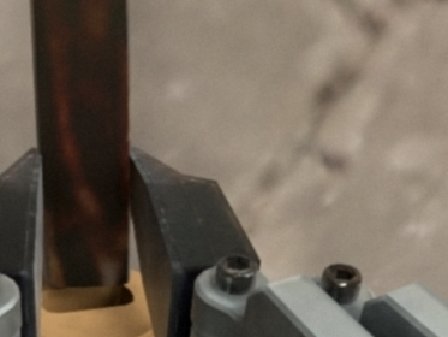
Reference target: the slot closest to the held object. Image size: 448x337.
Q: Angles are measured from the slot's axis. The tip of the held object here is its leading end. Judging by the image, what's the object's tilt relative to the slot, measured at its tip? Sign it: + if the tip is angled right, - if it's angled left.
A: 4.7°
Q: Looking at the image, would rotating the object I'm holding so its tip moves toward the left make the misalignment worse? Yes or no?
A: No
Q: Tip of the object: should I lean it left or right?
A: Left.
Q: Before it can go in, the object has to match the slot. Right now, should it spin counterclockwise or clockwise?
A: counterclockwise
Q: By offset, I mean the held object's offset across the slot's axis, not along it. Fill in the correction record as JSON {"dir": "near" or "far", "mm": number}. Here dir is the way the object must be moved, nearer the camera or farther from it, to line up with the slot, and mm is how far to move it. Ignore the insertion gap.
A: {"dir": "near", "mm": 4.8}
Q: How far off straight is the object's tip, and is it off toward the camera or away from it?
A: 1.5°, away from the camera
